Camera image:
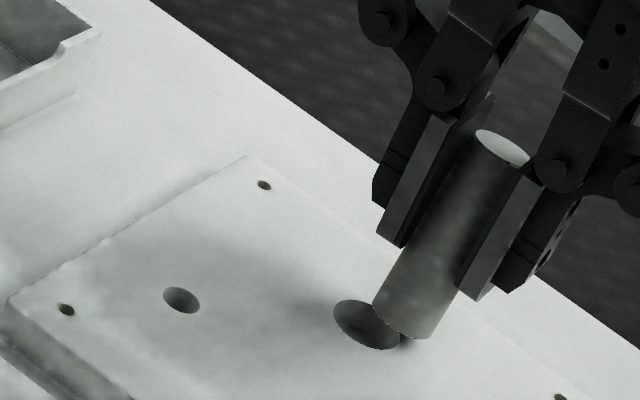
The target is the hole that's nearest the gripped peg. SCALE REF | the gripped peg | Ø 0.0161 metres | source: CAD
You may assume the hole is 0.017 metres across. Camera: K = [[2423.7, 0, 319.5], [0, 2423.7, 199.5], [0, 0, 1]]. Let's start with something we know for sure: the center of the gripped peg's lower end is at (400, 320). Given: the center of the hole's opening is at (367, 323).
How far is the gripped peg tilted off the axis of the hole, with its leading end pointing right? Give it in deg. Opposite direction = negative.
-1

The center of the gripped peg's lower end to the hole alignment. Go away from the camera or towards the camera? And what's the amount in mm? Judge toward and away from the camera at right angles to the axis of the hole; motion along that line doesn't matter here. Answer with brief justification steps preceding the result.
Leading end at (400, 320), hole at (367, 323)
Gap along the axis ≈ 3.8 mm
Pushed straight in, it lands at (393, 331)
Its miss has a component of 6.5 px away from the camera
Scale that way ≈ 2.25 px/mm
Offset = 6.5 / 2.25 = 2.9 mm
So: 2.9 mm towards

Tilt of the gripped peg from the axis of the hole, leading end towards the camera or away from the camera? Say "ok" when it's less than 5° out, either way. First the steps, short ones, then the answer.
If it were straight, the gripped peg would be seen about 58° from end-on
It's seen about 68° from end-on
Its back end leans 68 - 58 = 10° away from the camera, so its leading end points towards the camera
So: Towards

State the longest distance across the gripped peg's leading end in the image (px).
68

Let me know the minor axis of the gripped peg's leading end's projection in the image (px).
25

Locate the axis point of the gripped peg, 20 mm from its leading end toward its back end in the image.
(442, 251)

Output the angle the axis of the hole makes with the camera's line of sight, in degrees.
58

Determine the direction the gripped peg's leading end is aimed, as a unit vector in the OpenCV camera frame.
[-0.47, 0.81, 0.34]
